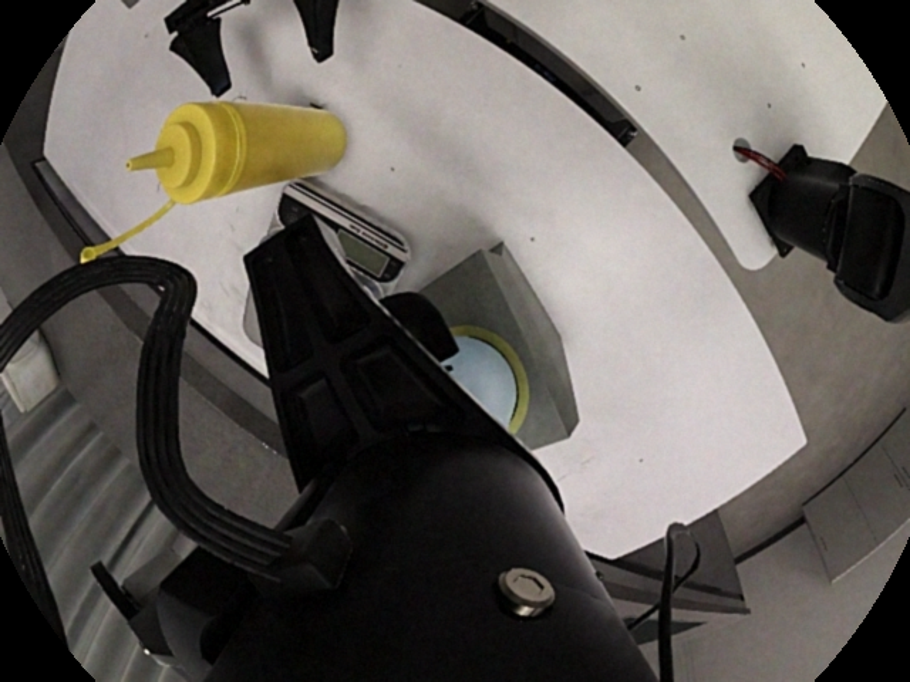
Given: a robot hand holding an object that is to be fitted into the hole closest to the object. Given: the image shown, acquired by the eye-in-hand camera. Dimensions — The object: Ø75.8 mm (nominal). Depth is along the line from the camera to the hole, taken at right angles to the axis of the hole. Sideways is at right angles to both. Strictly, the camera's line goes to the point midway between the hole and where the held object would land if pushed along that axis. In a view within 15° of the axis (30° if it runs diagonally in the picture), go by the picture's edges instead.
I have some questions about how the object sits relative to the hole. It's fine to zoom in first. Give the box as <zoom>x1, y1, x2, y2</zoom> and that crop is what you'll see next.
<zoom>380, 270, 620, 510</zoom>
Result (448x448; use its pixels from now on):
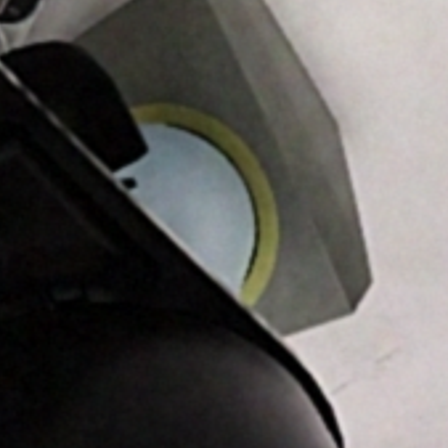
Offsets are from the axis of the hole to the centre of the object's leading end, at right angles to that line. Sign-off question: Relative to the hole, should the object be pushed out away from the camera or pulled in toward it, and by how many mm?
Out away from the camera, 3.6 mm
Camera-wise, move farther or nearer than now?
Farther
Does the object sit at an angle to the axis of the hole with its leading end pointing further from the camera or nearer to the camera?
further
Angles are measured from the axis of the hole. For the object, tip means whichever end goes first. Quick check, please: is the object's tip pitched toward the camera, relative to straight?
No
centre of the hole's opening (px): (162, 224)
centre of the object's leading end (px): (145, 230)
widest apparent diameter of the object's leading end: 215 px
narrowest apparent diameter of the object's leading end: 203 px
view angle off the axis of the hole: 32 deg
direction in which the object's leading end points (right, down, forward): [0.15, -0.14, 0.98]
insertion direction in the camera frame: [0.51, -0.08, 0.85]
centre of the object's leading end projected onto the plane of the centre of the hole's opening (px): (169, 220)
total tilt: 22 deg
